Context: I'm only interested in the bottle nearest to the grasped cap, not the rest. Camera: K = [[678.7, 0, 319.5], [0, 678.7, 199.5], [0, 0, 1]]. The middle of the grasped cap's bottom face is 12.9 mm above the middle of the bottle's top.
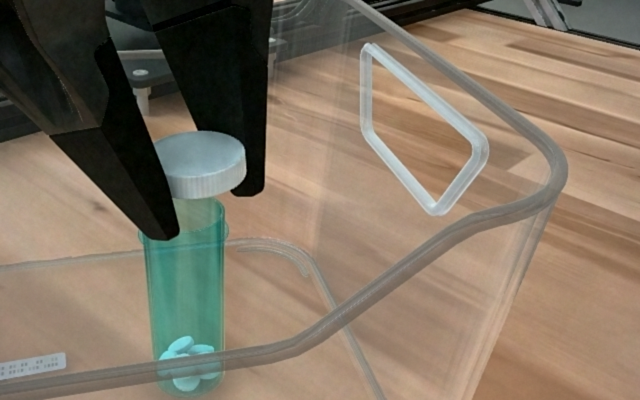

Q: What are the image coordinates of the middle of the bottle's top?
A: (183, 210)

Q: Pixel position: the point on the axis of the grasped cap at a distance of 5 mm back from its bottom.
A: (194, 157)

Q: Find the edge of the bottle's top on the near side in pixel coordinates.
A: (183, 233)

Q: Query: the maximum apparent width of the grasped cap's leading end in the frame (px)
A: 102

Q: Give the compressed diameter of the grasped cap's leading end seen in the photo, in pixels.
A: 48

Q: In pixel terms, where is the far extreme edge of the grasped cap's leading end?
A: (194, 151)

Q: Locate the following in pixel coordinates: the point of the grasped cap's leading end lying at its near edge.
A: (197, 199)

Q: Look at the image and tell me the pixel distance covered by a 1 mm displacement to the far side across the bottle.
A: 1.8

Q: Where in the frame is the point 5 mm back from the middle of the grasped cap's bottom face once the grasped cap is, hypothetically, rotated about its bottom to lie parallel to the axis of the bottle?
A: (195, 157)

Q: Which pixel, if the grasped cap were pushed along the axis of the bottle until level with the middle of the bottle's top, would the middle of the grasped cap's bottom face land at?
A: (197, 216)

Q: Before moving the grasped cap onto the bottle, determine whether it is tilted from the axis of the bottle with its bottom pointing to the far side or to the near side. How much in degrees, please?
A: 0.9° to the far side

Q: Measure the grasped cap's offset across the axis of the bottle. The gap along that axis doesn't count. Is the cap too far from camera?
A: No

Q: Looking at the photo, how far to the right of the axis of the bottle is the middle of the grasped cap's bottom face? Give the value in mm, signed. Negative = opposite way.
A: 3.7

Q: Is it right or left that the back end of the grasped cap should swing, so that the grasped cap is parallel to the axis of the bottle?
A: right

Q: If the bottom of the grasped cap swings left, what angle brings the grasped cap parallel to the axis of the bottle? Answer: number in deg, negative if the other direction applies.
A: 3.5

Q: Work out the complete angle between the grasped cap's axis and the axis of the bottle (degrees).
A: 3.7
